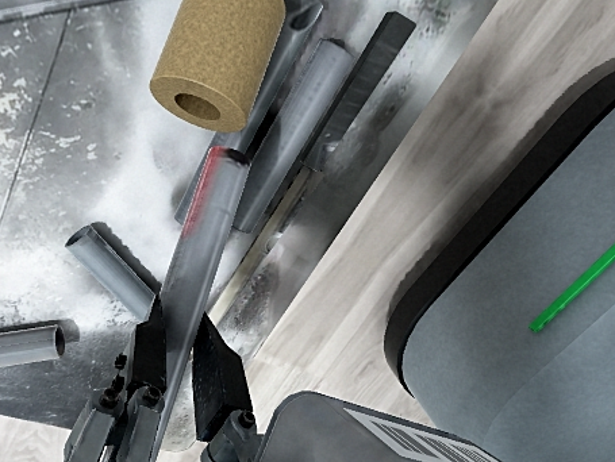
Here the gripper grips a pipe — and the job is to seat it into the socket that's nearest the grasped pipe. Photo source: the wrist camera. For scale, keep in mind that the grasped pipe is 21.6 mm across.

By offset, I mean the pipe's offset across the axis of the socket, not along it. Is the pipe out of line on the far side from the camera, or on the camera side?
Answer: On the far side from the camera, 6.9 mm.
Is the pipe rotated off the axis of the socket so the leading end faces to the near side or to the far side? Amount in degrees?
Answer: 6° to the far side
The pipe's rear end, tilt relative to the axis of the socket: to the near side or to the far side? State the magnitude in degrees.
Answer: 6° to the near side
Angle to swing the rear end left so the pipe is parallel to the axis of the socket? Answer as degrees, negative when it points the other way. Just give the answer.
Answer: 1
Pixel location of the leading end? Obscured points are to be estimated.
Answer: x=230, y=157
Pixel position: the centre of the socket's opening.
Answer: x=197, y=107
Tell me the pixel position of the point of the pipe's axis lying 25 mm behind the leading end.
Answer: x=214, y=204
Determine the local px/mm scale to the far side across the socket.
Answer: 0.8
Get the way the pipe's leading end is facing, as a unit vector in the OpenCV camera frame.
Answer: [0.30, -0.93, 0.19]
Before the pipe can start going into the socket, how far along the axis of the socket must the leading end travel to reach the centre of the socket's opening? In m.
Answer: 0.0146 m
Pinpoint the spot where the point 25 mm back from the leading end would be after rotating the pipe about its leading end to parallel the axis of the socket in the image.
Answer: x=212, y=205
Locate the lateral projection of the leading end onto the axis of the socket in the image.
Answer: x=187, y=135
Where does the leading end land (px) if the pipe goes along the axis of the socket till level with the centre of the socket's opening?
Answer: x=240, y=130
